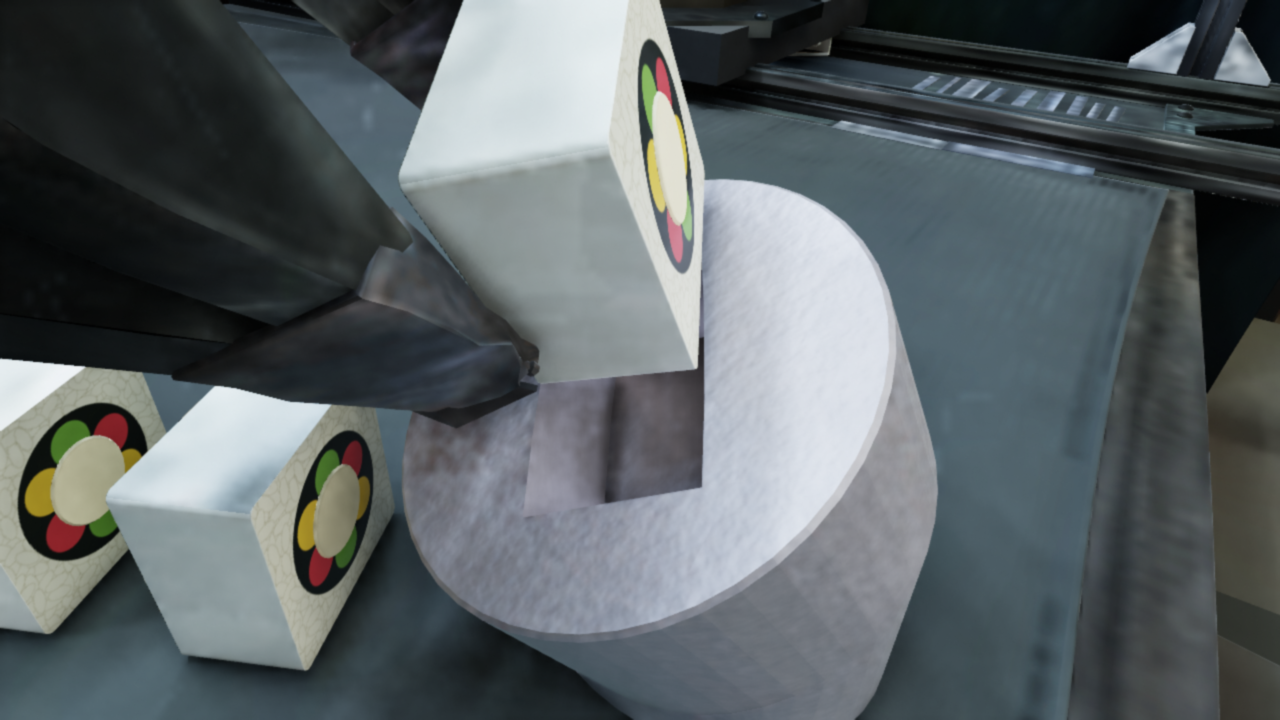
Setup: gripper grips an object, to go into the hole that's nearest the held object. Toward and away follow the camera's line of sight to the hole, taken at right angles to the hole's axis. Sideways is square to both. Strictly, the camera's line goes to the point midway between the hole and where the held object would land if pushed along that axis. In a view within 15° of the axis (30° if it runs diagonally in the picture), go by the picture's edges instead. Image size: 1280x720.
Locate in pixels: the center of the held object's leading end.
(629, 270)

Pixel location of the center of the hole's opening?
(618, 367)

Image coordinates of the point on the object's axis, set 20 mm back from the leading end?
(583, 165)

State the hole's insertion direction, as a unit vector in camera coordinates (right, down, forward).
[0.42, 0.56, 0.72]

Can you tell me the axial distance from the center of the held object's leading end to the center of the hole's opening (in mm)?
4.9

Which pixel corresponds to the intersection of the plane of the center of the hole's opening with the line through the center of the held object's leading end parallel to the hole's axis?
(643, 291)

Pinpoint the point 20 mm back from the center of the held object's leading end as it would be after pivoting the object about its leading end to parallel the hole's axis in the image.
(561, 168)

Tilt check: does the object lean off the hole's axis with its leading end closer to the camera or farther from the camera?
Farther

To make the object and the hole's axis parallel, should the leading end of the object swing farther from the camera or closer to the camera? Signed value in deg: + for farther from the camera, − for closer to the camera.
-6

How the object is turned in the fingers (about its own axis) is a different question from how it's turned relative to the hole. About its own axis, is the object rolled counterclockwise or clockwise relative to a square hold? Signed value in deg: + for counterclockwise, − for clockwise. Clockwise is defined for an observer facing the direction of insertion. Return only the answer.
-1

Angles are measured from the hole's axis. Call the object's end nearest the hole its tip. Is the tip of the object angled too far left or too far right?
Too far left

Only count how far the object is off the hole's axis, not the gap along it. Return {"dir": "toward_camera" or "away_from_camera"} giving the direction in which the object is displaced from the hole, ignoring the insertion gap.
{"dir": "away_from_camera"}

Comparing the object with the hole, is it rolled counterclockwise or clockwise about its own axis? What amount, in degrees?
2° clockwise

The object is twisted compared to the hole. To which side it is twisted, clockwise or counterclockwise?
Clockwise
